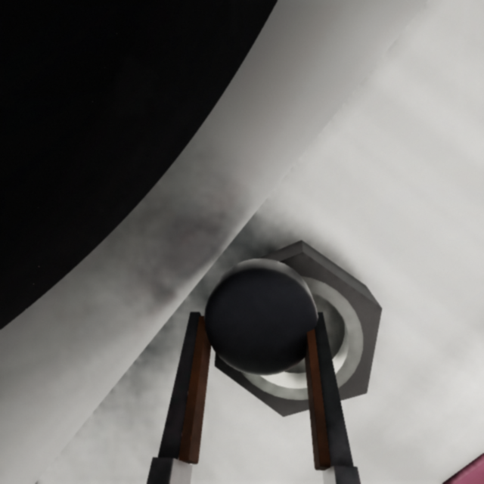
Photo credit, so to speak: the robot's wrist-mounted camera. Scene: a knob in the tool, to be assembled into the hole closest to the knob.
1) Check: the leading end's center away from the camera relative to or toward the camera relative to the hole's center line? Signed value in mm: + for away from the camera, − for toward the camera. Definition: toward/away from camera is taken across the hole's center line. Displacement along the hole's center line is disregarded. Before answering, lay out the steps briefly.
Leading end at (261, 306), hole at (292, 339)
Gap along the axis ≈ 7.2 mm
Pushed straight in, it lands at (263, 300)
Its miss has a component of 34.0 px toward the camera
Scale that way ≈ 2.02 px/mm
Offset = 34.0 / 2.02 = 16.8 mm
Final answer: -16.8
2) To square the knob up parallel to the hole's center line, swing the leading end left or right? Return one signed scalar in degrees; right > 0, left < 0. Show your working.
Leading end at (261, 306)
20 mm back along its center line: (259, 328)
If it were straight, that would be at (255, 327)
The difference has a component of 4.7 px right
At about 2.71 px/mm, that's 4.7 / 2.71 = 1.7 mm
Its back end leans asin(1.7 / 20) = 5° that way, so its leading end points left
Final answer: 5
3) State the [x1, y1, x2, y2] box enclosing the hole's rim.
[239, 288, 348, 388]
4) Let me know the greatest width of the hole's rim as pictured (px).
111 px
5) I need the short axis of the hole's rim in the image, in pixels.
99 px
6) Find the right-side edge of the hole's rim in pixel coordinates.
(348, 350)
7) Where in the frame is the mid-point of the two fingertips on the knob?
(256, 323)
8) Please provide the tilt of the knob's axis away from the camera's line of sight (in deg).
23°
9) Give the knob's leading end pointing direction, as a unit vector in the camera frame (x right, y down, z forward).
[0.09, -0.19, 0.98]
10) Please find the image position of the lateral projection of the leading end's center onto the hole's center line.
(292, 348)
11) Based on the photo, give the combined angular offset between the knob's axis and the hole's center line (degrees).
5°
